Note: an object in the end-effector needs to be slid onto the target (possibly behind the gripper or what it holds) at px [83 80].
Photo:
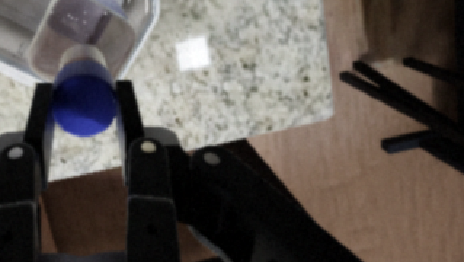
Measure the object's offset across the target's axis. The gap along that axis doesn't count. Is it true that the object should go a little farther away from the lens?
No
